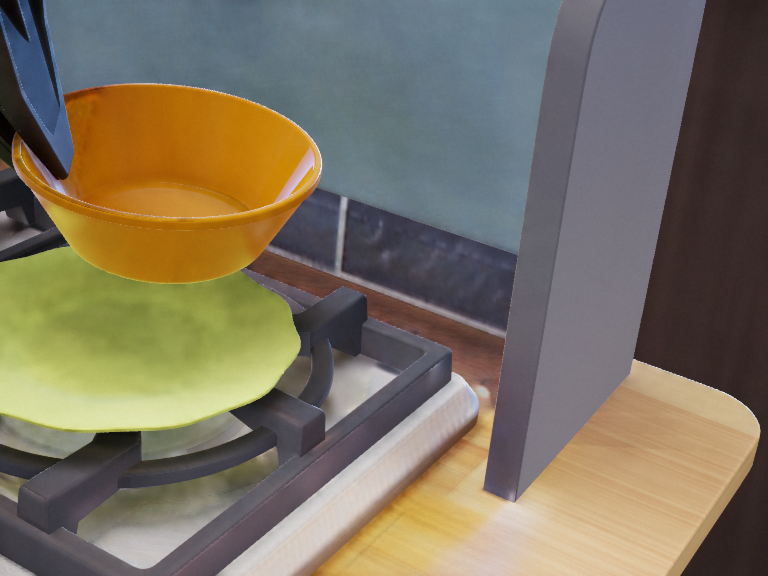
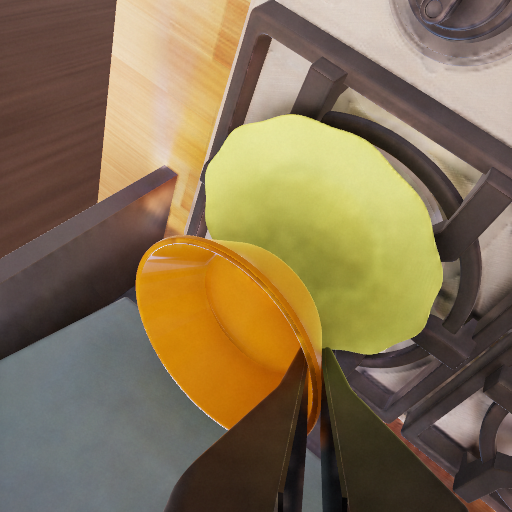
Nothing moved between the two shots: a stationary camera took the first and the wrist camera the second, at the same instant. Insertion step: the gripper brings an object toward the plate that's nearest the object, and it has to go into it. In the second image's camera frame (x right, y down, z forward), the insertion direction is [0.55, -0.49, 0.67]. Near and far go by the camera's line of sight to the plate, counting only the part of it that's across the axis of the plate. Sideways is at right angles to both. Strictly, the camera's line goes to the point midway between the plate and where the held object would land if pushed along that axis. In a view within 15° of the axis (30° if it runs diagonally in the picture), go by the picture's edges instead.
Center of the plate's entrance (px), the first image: [128, 325]
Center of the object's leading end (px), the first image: [166, 235]
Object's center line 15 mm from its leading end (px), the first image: [168, 185]
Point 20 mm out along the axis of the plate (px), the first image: [127, 258]
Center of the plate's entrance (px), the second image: [303, 251]
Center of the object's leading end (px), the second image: [262, 307]
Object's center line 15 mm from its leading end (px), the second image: [237, 328]
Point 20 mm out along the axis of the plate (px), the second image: [275, 278]
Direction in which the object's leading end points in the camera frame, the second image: [0.60, -0.44, 0.67]
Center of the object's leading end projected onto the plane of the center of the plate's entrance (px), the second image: [290, 278]
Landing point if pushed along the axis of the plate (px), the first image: [166, 302]
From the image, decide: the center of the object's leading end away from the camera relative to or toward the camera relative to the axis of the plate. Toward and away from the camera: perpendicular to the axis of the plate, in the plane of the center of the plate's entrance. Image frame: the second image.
Away
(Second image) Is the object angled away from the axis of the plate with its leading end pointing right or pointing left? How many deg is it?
Right, 3.8°
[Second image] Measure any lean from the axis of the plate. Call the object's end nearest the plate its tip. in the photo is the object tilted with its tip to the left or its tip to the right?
right
